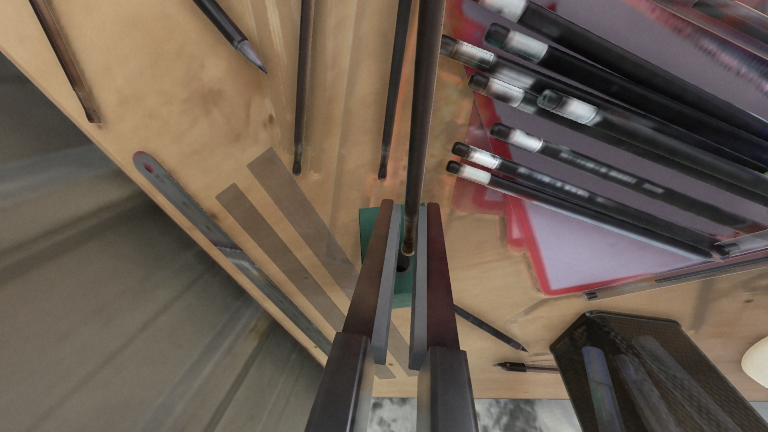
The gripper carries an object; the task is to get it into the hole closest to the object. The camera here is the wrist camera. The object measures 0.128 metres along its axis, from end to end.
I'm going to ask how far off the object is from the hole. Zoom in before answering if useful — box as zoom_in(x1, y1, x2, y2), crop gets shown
zoom_in(350, 190, 460, 300)
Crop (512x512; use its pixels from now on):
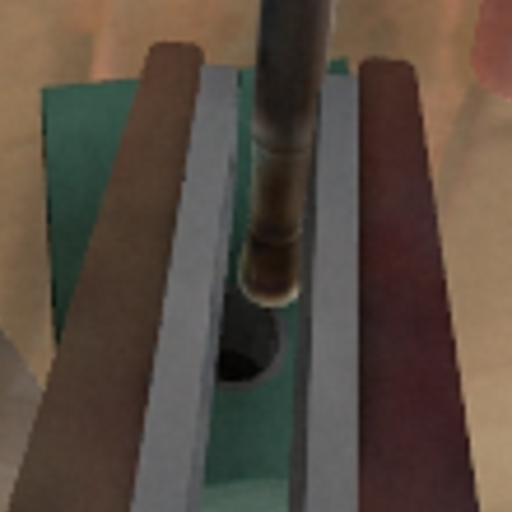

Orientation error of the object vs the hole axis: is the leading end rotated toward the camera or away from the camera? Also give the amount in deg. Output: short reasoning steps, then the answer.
If it were straight, the object would be seen about 24° from end-on
It's seen about 41° from end-on
Its tail end leans 41 - 24 = 17° away from the camera, so its leading end points toward the camera
Answer: 17 degrees toward

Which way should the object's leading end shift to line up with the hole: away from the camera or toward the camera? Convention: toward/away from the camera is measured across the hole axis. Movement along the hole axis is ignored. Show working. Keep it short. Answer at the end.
Leading end at [270, 282], hole at [233, 336]
Gap along the axis ≈ 9.7 mm
Pushed straight in, it lands at [263, 320]
Its miss has a component of 21.9 px away from the camera
Scale that way ≈ 9.3 px/mm
Offset = 21.9 / 9.3 = 2.4 mm
Answer: Toward

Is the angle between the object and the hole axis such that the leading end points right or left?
Right
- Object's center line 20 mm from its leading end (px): [285, 122]
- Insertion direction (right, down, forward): [0.02, 0.53, 0.85]
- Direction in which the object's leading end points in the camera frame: [0.01, 0.76, 0.65]
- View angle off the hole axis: 20 degrees
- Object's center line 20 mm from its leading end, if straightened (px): [289, 181]
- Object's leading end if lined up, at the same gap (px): [238, 300]
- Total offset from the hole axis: 3.6 mm
